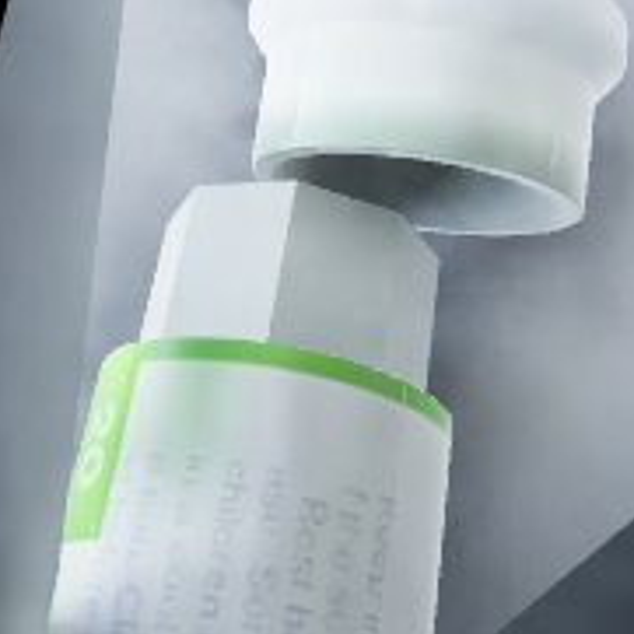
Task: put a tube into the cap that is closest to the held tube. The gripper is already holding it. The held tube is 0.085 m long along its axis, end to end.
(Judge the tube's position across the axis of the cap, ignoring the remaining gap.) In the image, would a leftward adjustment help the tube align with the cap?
No
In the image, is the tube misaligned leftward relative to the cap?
Yes
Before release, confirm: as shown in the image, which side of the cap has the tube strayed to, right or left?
Left
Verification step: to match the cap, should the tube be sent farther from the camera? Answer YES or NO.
NO
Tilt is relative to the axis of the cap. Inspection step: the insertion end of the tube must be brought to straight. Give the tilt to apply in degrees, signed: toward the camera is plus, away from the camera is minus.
13°
